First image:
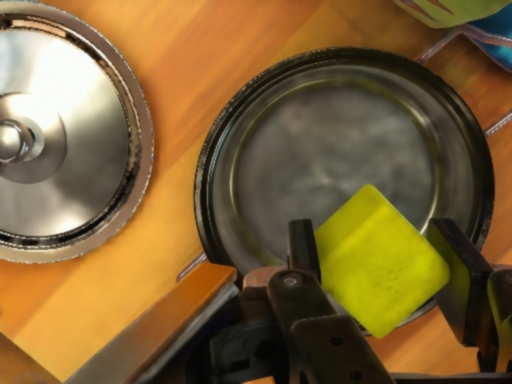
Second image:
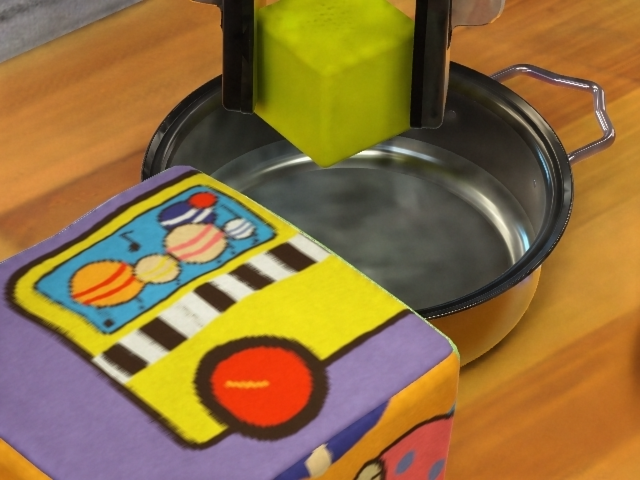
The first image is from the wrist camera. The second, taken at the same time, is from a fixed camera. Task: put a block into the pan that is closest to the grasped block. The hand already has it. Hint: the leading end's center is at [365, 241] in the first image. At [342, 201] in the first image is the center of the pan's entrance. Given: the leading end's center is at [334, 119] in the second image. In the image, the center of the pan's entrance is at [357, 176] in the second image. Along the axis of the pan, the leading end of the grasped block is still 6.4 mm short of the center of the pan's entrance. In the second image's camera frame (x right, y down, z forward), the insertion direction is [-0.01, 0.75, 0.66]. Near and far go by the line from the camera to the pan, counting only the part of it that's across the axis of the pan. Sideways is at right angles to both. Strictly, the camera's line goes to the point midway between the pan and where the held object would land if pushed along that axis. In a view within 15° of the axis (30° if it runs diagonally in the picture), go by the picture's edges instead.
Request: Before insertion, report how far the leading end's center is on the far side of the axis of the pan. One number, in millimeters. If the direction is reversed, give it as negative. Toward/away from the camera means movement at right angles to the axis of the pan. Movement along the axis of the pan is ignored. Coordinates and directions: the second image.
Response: 12.7

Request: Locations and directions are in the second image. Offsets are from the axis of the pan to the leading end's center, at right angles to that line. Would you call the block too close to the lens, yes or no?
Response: No

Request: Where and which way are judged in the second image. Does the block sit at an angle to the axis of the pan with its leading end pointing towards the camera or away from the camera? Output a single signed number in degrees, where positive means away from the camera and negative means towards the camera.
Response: -1
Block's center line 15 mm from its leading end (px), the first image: [373, 257]
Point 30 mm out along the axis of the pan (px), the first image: [356, 226]
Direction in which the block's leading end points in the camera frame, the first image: [0.03, -0.23, 0.97]
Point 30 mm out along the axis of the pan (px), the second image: [360, 73]
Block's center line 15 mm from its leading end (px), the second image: [335, 68]
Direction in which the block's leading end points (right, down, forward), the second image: [-0.01, 0.76, 0.65]
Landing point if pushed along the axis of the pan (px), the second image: [334, 141]
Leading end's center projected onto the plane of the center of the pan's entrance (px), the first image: [362, 235]

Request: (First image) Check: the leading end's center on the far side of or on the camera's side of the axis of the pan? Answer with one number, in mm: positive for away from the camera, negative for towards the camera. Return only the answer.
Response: 13.8

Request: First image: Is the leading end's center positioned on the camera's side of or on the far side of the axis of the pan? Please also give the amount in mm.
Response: 13.8 mm to the far side
